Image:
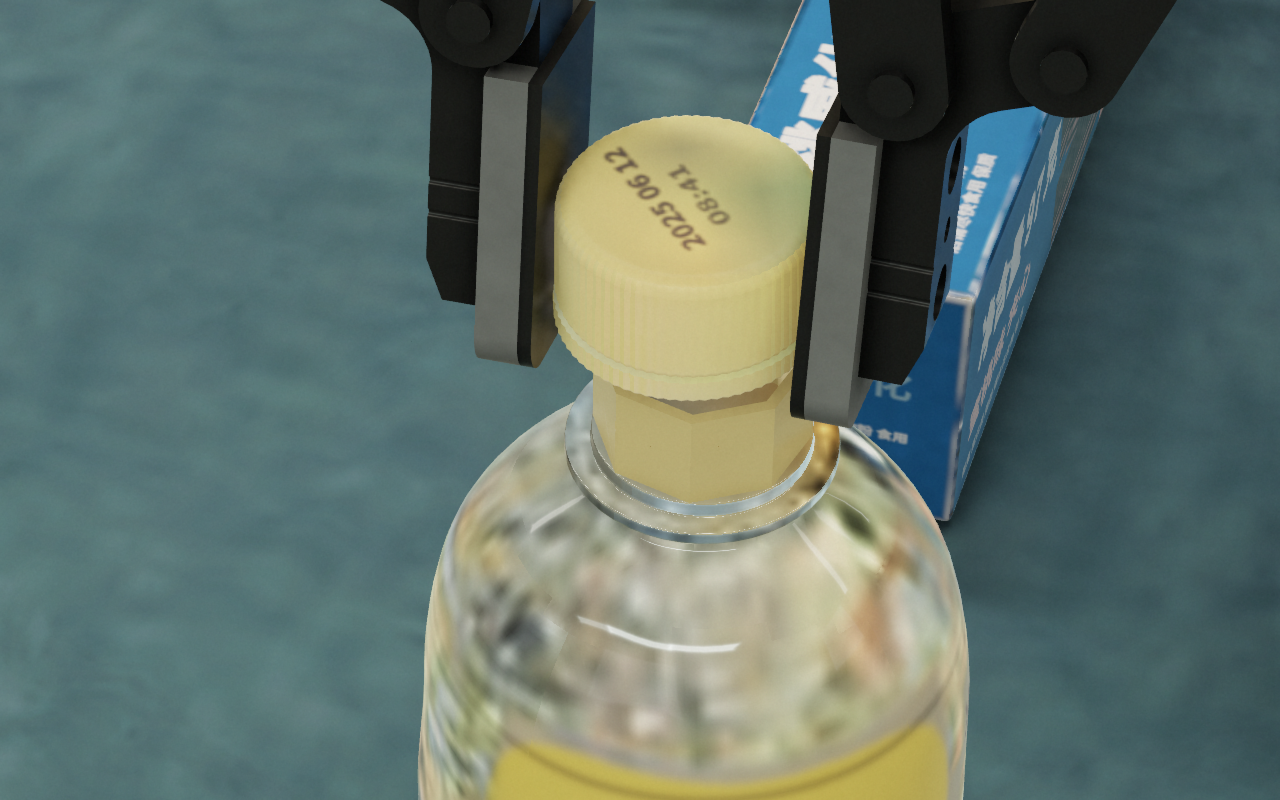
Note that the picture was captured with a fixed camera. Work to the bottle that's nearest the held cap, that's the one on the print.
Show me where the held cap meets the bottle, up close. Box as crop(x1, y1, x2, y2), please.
crop(460, 120, 870, 530)
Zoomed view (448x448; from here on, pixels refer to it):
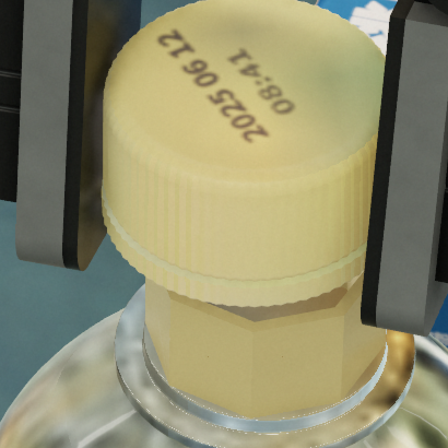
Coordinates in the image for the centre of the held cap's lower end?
(250, 205)
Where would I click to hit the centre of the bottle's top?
(267, 247)
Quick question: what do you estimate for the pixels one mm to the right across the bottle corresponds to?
9.6
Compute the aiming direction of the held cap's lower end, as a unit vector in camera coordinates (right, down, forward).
[0.00, 0.72, 0.69]
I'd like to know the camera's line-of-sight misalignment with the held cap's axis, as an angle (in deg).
47
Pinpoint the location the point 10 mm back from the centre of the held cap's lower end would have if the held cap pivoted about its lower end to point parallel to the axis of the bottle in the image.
(251, 133)
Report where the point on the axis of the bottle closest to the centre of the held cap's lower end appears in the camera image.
(268, 196)
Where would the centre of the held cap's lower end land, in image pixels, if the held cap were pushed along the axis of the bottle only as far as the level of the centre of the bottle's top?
(249, 256)
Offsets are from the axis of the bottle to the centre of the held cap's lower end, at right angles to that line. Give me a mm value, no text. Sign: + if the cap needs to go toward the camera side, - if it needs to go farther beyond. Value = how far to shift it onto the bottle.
-1.4
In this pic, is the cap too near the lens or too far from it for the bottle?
Too near
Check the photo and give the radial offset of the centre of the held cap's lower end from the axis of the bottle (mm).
2.4
